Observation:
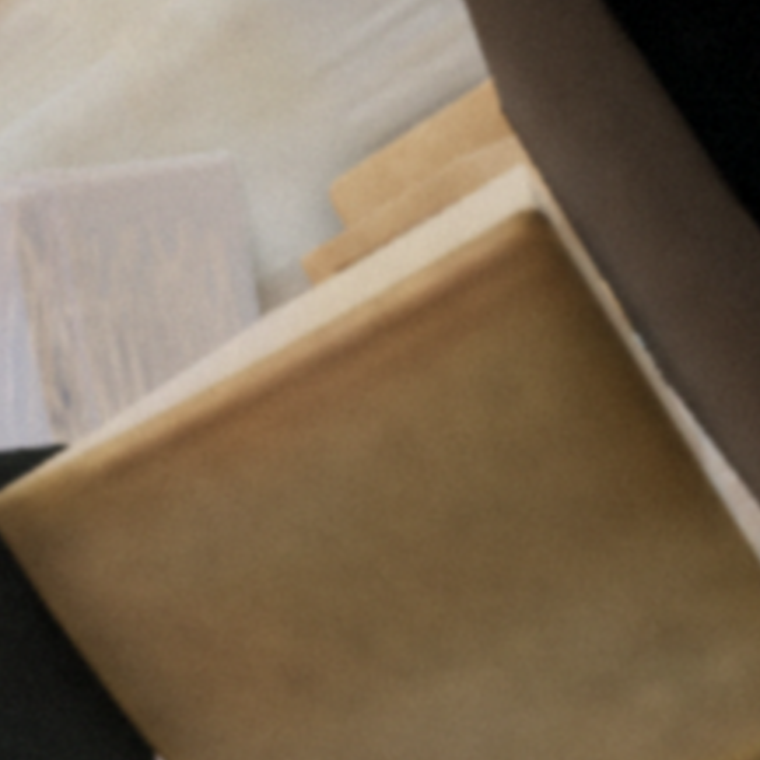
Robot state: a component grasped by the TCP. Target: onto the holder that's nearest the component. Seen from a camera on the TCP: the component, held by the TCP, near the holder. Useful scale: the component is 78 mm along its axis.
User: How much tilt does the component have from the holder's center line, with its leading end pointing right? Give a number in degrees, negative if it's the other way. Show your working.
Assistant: Leading end at (473, 373)
50 mm back along its center line: (449, 503)
If it were straight, that would be at (342, 534)
The difference has a component of 103.6 px right
At about 10.84 px/mm, that's 103.6 / 10.84 = 9.6 mm
Its back end leans asin(9.6 / 50) = 11° that way, so its leading end points left
=> -11
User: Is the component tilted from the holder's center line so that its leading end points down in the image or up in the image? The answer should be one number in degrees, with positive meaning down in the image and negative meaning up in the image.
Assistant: 5
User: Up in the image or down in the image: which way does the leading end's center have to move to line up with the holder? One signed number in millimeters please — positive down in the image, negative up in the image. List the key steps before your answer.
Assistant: Leading end at (473, 373), holder at (431, 299)
Gap along the axis ≈ 11.1 mm
Pushed straight on, it lands at (491, 351)
Its miss has a component of 47.6 px down in the image
Scale that way ≈ 6.53 px/mm
Offset = 47.6 / 6.53 = 7.3 mm
=> -7.3
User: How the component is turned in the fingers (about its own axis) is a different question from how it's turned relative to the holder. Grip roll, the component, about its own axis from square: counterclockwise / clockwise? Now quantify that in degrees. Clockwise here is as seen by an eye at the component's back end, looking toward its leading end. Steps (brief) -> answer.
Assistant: Across its leading end, its midline runs from (342, 447) to (608, 292)
Square in the fingers, that would run from (342, 447) to (608, 292)
So it's rolled about 0°
=> 0 degrees
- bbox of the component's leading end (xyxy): [261, 159, 687, 567]
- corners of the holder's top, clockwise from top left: (293, 259), (465, 153), (579, 337), (400, 432)
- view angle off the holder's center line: 21 degrees
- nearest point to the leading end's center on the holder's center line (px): (409, 317)
